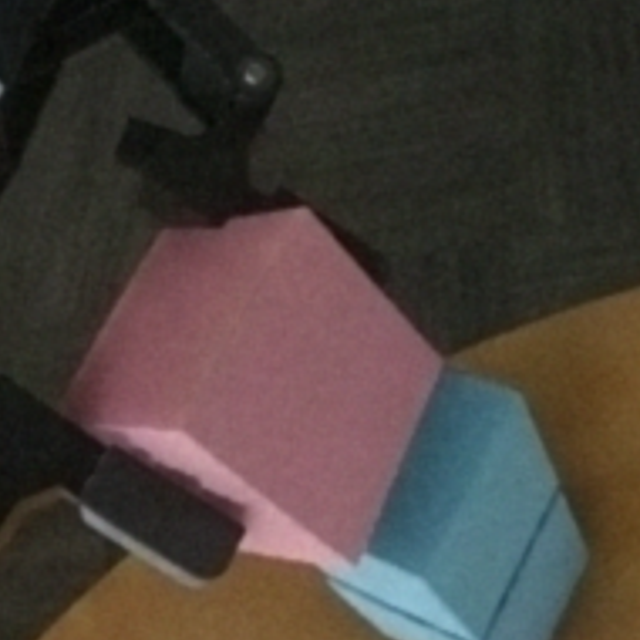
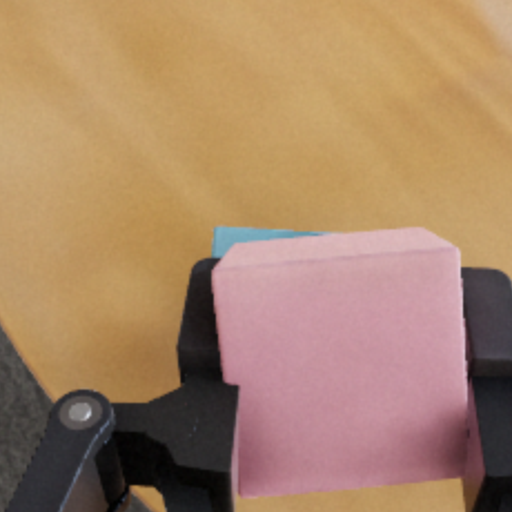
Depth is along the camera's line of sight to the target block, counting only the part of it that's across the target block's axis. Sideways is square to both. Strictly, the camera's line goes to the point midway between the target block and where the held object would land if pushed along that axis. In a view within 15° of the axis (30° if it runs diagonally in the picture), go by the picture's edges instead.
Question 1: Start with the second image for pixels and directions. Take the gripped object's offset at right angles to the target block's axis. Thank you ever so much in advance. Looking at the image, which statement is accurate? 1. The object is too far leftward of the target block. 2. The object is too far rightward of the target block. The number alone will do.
2
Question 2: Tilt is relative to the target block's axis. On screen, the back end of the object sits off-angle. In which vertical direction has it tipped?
Down
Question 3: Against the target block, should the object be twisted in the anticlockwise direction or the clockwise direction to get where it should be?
clockwise
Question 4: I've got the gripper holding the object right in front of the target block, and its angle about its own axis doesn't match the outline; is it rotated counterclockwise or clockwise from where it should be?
It's rotated 9° counterclockwise from where it should be.
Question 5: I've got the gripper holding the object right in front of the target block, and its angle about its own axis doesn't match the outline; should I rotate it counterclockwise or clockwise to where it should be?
Rotate it 9° clockwise.
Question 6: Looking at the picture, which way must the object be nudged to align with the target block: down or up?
Up
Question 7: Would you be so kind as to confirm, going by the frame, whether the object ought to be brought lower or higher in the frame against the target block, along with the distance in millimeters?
Higher, 3.0 mm
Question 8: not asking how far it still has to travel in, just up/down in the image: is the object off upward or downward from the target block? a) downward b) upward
a
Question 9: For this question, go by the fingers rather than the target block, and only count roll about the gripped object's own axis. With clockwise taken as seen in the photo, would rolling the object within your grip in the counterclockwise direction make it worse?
Yes
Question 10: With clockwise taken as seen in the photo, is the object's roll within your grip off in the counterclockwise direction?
Yes
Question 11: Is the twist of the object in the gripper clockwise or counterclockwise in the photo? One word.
counterclockwise
